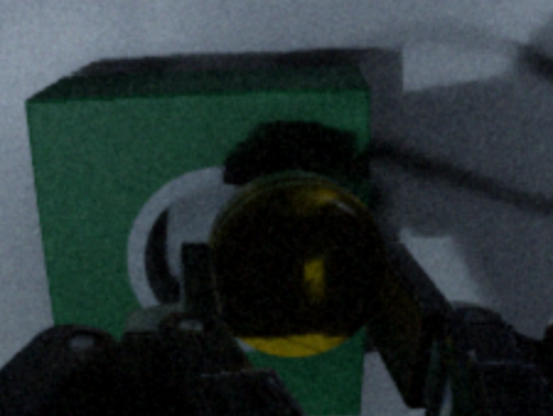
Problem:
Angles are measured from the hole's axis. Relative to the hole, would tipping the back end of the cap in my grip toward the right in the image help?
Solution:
No
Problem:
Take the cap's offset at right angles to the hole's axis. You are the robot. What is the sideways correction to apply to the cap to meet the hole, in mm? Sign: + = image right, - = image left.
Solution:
-15 mm
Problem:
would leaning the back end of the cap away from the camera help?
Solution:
yes
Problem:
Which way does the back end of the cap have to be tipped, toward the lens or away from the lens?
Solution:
Away from the lens
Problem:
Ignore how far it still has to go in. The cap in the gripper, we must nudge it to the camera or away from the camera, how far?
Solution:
Away from the camera, 8 mm.
